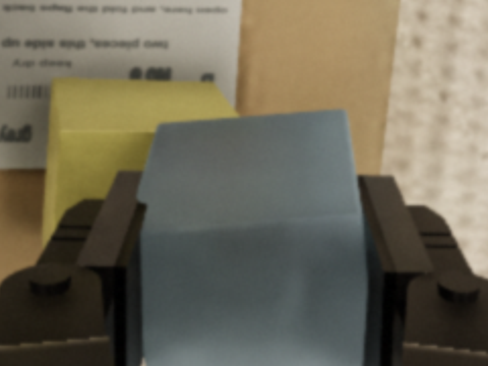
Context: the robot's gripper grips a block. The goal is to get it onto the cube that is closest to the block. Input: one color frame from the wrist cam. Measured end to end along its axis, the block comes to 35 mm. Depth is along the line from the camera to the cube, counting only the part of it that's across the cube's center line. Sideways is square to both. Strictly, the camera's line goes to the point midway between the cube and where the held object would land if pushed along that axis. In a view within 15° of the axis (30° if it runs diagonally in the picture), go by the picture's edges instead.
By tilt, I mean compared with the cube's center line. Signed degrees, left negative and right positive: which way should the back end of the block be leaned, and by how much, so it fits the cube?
+16.5°

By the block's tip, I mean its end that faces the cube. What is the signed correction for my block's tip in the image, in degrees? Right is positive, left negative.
-16.5°

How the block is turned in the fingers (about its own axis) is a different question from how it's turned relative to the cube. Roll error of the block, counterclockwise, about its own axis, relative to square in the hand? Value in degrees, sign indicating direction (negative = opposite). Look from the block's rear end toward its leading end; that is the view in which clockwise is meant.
7.1

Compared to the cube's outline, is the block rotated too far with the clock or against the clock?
against

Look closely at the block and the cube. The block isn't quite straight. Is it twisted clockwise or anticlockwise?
anticlockwise

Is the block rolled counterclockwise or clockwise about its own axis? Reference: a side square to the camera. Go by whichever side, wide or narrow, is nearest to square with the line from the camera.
counterclockwise

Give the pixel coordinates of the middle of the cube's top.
(150, 222)

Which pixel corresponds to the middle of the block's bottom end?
(260, 200)

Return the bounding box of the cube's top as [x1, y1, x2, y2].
[46, 128, 253, 316]

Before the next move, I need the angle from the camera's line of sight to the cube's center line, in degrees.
25.2

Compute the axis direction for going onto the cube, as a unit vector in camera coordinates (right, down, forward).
[-0.23, -0.15, 0.96]

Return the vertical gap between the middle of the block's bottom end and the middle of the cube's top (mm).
6.5

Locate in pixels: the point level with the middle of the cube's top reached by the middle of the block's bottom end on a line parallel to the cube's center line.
(252, 186)
